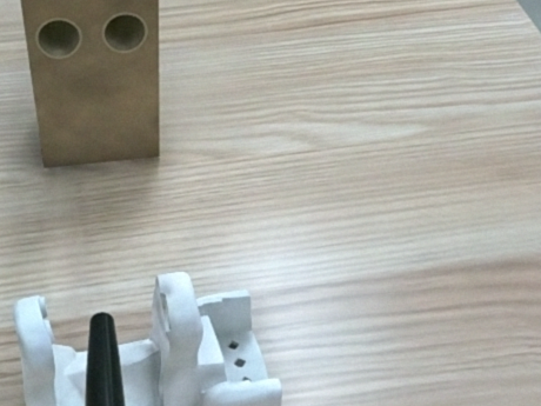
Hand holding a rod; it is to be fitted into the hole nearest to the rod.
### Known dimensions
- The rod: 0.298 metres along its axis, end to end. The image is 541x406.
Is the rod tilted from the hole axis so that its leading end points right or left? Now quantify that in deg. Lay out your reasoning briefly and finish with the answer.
Leading end at [101, 317]
20 mm back along its center line: [104, 369]
If it were straight, that would be at [109, 373]
The difference has a component of 4.9 px left
At about 3.63 px/mm, that's 4.9 / 3.63 = 1.3 mm
Its tail end leans asin(1.3 / 20) = 4° that way, so its leading end points right
So: right, 4°
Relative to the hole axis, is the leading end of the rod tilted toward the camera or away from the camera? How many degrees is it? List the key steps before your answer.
If it were straight, the rod would be seen about 52° from end-on
It's seen about 46° from end-on
Its tail end leans 52 - 46 = 6° toward the camera, so its leading end points away from the camera
So: away, 6°
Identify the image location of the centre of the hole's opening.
[58, 38]
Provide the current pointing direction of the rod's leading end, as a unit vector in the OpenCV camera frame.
[-0.08, -0.72, 0.69]
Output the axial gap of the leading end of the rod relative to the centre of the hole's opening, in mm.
135.4 mm
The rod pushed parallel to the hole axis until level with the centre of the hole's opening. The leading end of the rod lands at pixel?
[64, 38]
